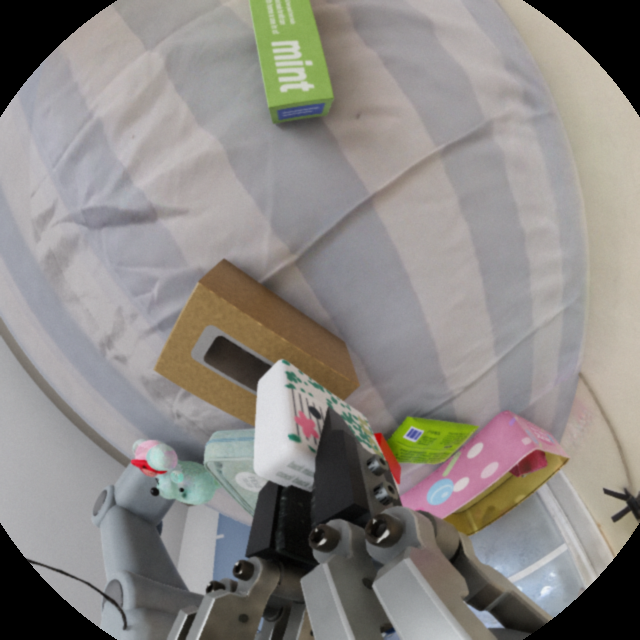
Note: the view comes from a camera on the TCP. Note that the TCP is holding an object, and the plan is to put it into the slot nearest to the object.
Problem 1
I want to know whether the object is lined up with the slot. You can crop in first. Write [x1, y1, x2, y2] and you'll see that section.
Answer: [130, 180, 500, 550]
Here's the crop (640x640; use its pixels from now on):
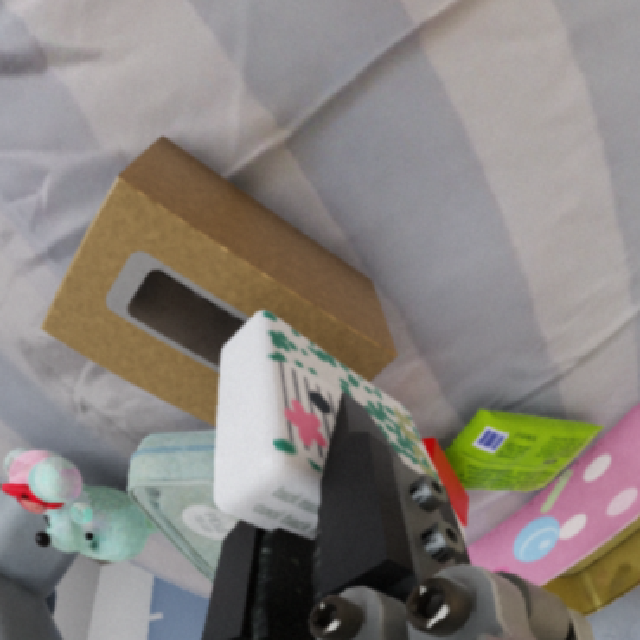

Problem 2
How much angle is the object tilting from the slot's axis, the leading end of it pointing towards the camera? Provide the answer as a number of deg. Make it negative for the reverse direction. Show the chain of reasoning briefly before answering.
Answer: If it were straight, the object would be seen about 44° from end-on
It's seen about 39° from end-on
Its rear end leans 44 - 39 = 5° nearer to the camera, so its leading end points further from the camera
So: -5

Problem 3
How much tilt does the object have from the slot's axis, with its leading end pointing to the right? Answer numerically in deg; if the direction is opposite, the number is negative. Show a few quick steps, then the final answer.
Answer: Leading end at (320, 382)
10 mm back along its center line: (326, 405)
If it were straight, that would be at (323, 408)
The difference has a component of 2.3 px to the right
At about 3.9 px/mm, that's 2.3 / 3.9 = 0.6 mm
Its rear end leans asin(0.6 / 10) = 3° that way, so its leading end points to the left
So: -3

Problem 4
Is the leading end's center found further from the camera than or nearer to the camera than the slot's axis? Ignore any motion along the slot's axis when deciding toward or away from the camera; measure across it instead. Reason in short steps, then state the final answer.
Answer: Leading end at (320, 382), slot at (219, 338)
Gap along the axis ≈ 21.5 mm
Pushed straight in, it lands at (315, 334)
Its miss has a component of 7.6 px nearer to the camera
Scale that way ≈ 2.53 px/mm
Offset = 7.6 / 2.53 = 3.0 mm
So: nearer

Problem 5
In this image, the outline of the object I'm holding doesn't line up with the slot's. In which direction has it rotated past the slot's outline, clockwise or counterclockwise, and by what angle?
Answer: Clockwise, 6°.

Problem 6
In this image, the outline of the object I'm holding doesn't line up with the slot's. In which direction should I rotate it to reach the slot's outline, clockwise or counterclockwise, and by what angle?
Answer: Counterclockwise, 6°.

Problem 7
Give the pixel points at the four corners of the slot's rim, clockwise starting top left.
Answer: (153, 265), (314, 361), (278, 397), (123, 311)

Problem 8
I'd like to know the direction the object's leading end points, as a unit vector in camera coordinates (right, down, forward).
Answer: [-0.16, -0.35, 0.92]

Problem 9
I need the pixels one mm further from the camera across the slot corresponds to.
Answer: 2.5

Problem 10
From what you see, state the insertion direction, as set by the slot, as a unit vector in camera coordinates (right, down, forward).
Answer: [-0.09, -0.43, 0.90]

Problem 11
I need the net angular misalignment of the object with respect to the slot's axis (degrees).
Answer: 6°
